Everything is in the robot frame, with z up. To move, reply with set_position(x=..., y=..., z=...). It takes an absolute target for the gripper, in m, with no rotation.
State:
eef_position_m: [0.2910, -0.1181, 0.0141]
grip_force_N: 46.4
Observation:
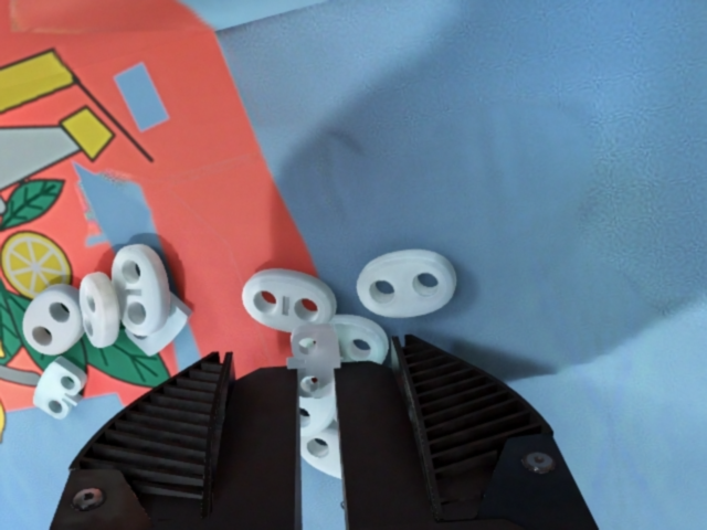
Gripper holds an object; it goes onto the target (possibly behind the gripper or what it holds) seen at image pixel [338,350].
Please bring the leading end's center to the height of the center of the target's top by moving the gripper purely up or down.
set_position(x=0.2910, y=-0.1181, z=0.0096)
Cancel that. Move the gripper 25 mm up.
set_position(x=0.2910, y=-0.1181, z=0.0391)
